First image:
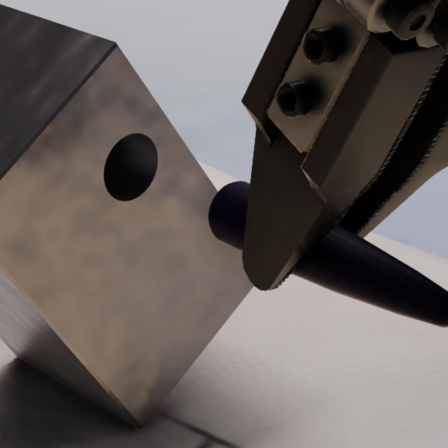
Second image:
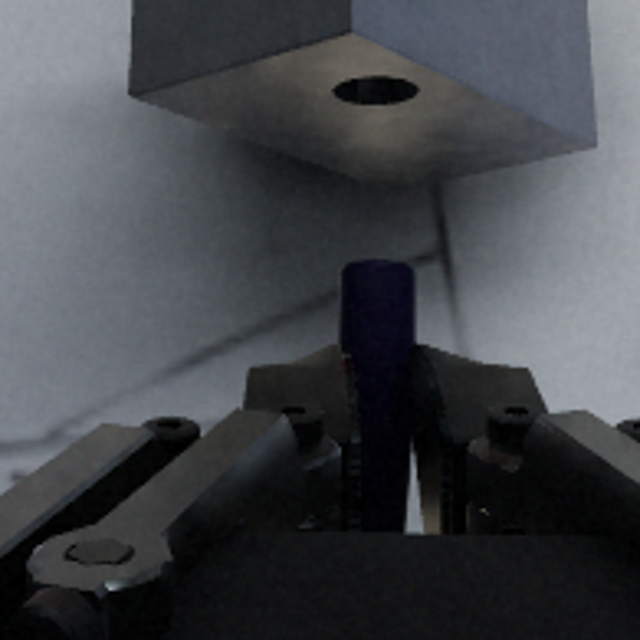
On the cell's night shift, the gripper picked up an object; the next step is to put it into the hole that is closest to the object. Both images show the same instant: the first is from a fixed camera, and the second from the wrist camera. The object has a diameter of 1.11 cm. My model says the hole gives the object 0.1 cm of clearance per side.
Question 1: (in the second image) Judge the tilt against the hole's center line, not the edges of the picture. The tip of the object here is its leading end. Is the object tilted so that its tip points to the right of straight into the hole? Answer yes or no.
yes

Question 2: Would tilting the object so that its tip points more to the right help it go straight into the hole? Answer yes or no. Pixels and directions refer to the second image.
no

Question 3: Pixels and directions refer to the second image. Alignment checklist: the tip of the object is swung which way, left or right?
right
